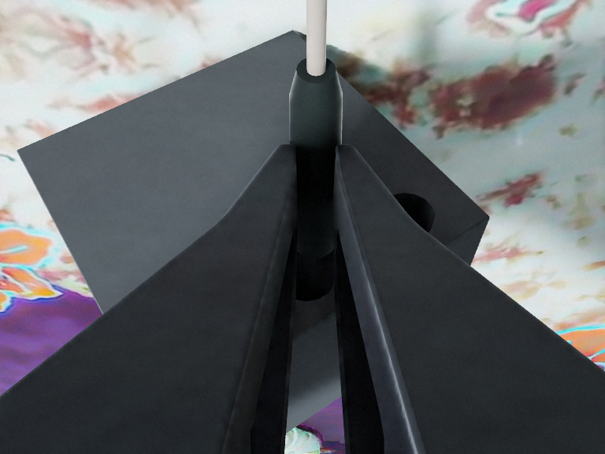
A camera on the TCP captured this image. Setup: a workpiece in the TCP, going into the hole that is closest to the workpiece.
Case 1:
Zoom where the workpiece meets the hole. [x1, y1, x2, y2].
[190, 90, 450, 350]
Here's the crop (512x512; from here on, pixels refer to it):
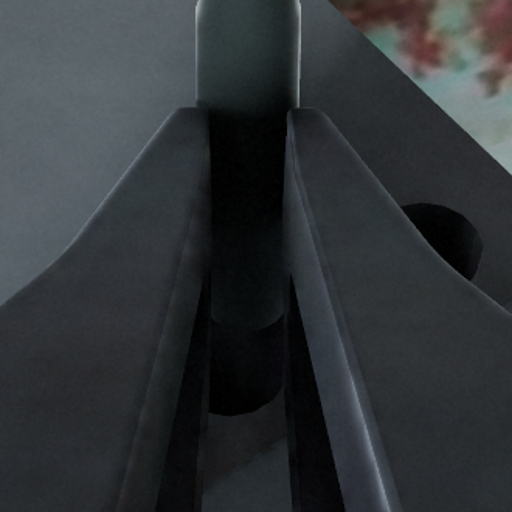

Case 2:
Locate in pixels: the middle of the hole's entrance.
[229, 363]

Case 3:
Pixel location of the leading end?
[245, 303]

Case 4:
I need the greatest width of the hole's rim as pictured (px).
120 px

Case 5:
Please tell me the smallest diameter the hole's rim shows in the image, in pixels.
102 px

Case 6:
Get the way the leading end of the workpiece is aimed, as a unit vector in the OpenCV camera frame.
[0.01, 0.56, 0.83]

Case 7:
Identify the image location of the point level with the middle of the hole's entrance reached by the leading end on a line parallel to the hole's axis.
[245, 314]

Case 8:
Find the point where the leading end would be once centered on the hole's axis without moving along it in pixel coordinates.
[229, 352]

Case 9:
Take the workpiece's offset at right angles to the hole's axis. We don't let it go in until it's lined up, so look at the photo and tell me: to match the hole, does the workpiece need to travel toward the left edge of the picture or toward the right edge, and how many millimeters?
Toward the left edge, 1.8 mm

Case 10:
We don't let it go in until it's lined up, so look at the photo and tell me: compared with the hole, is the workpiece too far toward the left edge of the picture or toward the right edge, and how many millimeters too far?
Toward the right edge, 1.8 mm

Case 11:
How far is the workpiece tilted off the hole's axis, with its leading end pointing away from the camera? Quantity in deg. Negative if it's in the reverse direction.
1

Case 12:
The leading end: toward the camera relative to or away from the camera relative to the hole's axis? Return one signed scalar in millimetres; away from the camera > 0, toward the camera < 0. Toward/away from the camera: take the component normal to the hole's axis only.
6.2

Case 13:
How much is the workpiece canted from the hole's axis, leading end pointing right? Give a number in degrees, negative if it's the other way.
0

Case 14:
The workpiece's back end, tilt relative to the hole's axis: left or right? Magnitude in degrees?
0°
